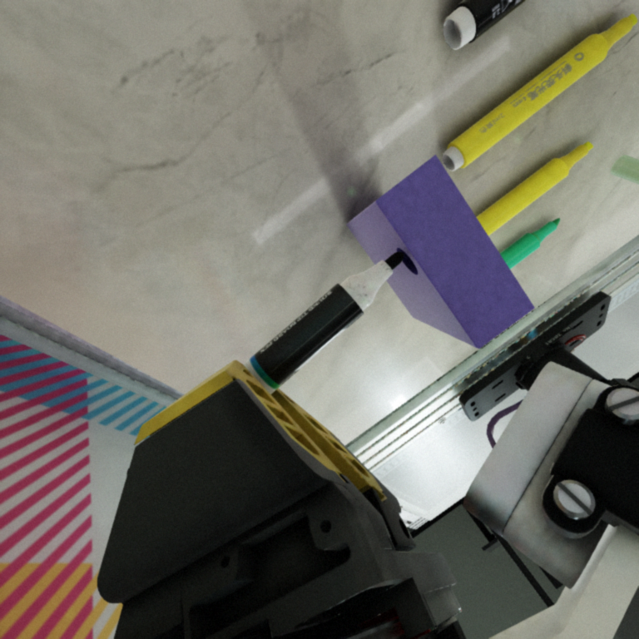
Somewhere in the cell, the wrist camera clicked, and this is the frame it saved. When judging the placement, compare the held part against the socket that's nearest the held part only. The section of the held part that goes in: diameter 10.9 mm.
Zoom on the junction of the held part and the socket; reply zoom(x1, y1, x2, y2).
zoom(310, 190, 430, 310)
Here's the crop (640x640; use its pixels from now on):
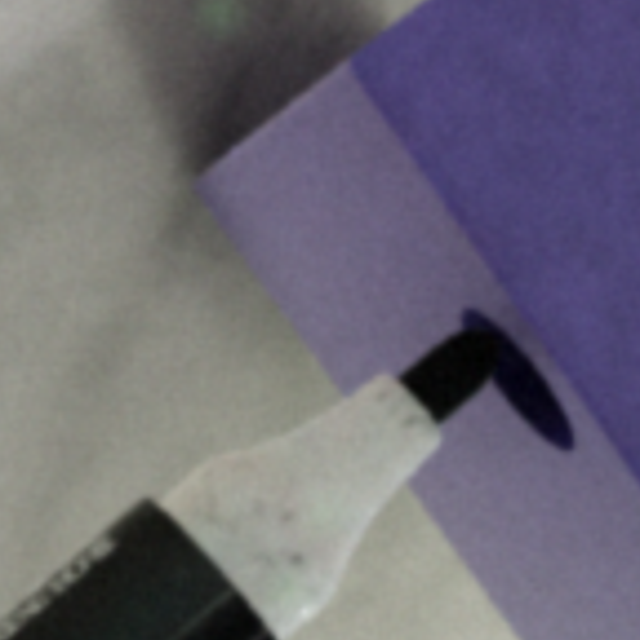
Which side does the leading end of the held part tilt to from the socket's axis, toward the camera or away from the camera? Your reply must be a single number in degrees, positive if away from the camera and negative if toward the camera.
1
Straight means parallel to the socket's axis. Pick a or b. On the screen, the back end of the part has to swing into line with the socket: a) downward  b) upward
b
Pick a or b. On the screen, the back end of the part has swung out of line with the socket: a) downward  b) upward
a
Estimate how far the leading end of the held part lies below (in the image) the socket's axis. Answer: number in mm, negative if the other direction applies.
-3.5
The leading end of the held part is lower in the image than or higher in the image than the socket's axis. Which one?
higher
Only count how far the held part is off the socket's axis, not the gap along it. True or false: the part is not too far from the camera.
True
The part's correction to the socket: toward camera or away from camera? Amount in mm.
Away from camera, 6.8 mm.
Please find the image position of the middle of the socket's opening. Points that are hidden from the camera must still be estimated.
(517, 380)
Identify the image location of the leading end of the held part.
(495, 336)
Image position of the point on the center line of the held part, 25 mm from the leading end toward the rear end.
(225, 567)
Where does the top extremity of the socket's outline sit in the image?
(462, 309)
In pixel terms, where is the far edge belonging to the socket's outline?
(500, 391)
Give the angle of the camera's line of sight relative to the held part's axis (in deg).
75°
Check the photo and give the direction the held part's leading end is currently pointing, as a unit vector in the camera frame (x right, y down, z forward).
[0.76, -0.65, -0.03]
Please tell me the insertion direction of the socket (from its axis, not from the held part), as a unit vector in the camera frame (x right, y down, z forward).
[0.80, -0.60, -0.05]
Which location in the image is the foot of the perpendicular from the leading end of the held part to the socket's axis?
(506, 388)
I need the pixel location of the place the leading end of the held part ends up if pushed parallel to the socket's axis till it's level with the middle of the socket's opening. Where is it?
(506, 327)
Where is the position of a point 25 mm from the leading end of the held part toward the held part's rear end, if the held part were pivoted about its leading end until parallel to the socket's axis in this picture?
(211, 550)
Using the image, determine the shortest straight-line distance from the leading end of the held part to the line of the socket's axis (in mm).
7.7 mm
